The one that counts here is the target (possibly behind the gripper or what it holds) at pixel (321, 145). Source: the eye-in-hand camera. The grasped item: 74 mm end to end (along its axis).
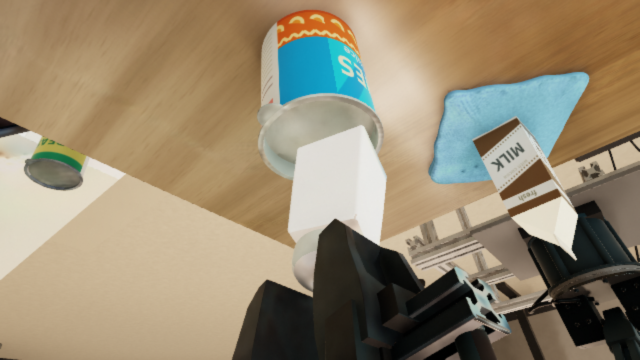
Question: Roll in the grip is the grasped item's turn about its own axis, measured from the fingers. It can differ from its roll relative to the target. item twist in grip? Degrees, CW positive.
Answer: +31°
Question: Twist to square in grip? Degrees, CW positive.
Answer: -31°
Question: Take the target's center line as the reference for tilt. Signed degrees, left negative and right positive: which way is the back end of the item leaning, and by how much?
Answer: -9°
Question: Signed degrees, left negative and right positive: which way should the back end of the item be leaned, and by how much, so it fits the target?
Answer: +9°
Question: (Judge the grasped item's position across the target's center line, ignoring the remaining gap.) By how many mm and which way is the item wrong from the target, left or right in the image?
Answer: 9 mm right
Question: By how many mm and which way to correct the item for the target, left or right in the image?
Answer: 9 mm left
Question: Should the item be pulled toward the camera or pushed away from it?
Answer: pushed
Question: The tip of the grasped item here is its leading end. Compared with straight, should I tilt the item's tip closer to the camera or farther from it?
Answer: Closer to the camera.
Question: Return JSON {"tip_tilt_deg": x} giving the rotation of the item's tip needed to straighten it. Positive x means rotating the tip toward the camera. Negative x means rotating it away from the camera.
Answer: {"tip_tilt_deg": 17}
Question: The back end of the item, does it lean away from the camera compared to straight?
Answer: No
